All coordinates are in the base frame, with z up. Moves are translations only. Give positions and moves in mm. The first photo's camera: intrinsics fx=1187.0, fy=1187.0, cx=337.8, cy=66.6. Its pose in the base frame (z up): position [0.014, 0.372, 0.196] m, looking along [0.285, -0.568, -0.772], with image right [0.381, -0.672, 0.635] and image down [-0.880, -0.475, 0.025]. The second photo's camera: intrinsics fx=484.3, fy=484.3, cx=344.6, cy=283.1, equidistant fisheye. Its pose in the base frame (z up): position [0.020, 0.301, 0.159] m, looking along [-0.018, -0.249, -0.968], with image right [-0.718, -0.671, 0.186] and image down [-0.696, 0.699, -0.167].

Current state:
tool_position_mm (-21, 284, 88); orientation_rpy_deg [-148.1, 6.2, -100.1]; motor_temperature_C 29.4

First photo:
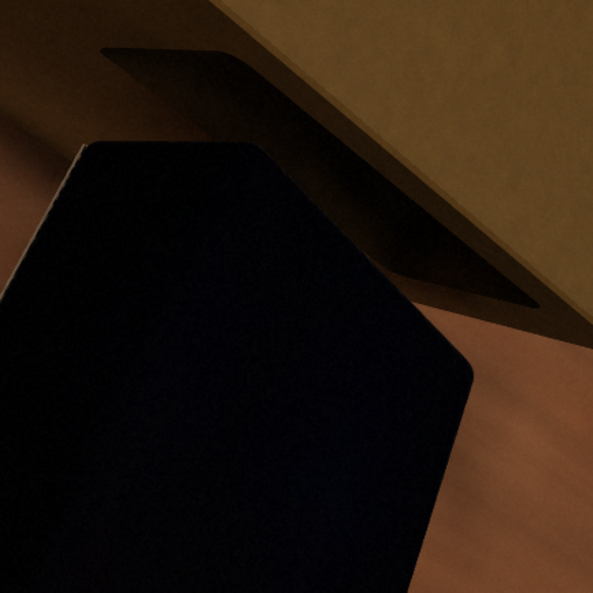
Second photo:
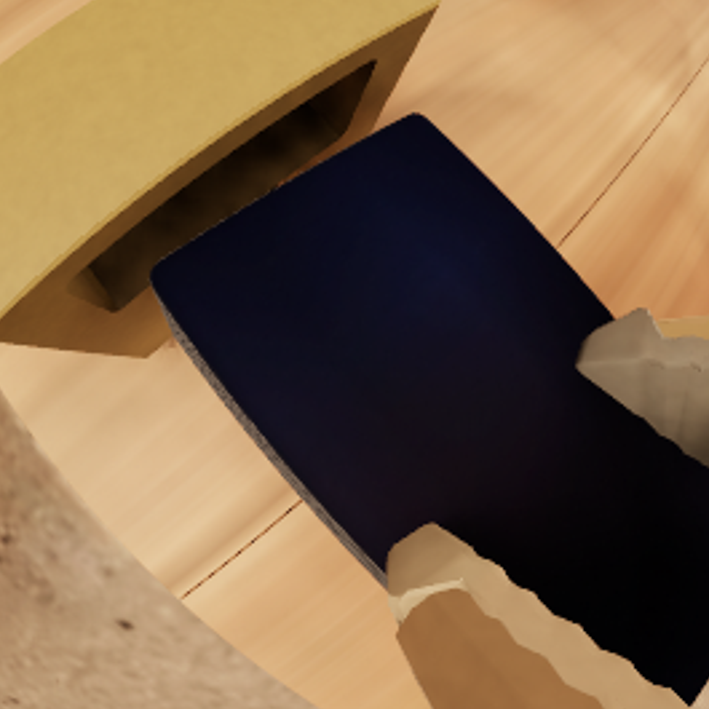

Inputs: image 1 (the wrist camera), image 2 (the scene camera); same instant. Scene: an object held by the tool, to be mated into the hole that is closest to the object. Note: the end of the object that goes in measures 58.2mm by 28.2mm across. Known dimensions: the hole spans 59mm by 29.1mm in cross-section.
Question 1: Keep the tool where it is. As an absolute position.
(-21, 284, 88)
